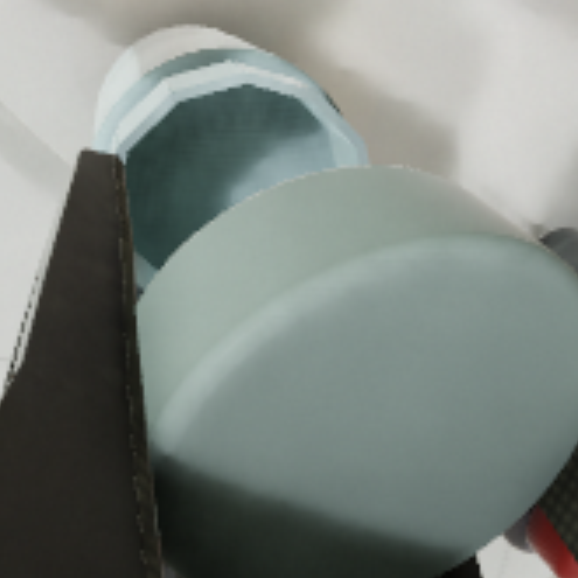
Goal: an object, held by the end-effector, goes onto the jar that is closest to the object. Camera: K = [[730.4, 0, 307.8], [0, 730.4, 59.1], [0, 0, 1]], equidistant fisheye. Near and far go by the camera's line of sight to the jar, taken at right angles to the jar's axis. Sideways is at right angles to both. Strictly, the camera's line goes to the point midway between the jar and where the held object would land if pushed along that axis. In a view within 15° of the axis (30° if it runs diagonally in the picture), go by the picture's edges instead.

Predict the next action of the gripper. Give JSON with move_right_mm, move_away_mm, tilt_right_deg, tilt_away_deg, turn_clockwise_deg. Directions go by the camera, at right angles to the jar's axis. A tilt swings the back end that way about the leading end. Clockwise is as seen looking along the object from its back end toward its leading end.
{"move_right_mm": -0.1, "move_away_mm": -7.5, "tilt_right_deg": -1, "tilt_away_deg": -9, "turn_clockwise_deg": 0}
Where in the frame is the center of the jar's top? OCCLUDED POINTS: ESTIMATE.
(243, 213)
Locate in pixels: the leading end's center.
(331, 359)
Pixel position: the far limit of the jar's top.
(306, 319)
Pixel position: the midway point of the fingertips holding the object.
(264, 212)
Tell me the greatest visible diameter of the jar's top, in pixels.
277
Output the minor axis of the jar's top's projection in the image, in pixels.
258
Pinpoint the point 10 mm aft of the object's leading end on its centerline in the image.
(374, 423)
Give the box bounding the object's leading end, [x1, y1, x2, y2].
[113, 159, 514, 506]
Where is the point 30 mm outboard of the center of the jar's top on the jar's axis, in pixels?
(303, 314)
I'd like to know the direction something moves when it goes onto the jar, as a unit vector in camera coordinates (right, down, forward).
[-0.26, -0.10, 0.96]
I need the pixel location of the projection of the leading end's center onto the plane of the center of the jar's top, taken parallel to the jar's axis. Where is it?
(270, 259)
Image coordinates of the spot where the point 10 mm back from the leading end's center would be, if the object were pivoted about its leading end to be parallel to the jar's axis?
(366, 412)
